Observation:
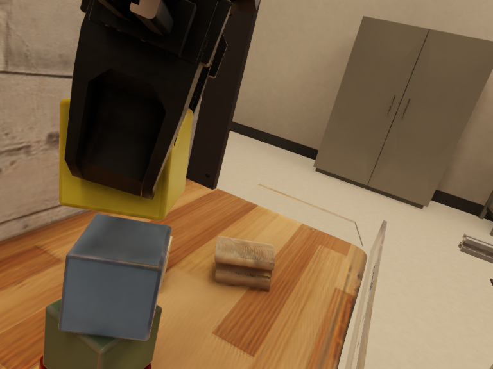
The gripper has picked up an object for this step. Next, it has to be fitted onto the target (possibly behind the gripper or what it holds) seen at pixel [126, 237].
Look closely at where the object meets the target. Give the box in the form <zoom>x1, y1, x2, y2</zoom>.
<zoom>0, 119, 250, 369</zoom>
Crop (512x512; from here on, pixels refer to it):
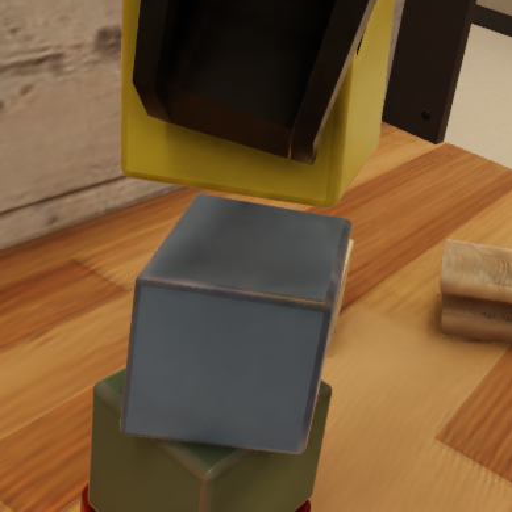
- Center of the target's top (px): (258, 243)
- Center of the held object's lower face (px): (264, 162)
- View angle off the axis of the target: 59 degrees
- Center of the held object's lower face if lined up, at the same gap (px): (272, 147)
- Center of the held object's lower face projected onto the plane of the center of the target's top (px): (250, 262)
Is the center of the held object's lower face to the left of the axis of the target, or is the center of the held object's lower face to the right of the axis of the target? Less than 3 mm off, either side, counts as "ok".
ok
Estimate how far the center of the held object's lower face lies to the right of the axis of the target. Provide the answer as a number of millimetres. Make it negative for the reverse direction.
-0.8
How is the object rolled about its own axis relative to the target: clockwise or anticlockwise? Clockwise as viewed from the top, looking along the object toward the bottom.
Clockwise
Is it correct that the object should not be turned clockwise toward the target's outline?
Yes
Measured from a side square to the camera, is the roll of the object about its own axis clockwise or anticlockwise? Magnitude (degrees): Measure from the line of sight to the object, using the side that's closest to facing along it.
19 degrees clockwise
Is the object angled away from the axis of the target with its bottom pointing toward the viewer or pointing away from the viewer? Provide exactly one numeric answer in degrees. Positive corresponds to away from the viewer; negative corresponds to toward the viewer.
-5
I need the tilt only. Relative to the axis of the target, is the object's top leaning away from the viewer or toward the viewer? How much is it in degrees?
5 degrees away
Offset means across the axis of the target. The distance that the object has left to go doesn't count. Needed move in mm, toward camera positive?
-6.0 mm
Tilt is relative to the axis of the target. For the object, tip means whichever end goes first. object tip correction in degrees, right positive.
-4
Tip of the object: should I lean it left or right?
Left.
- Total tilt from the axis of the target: 6 degrees
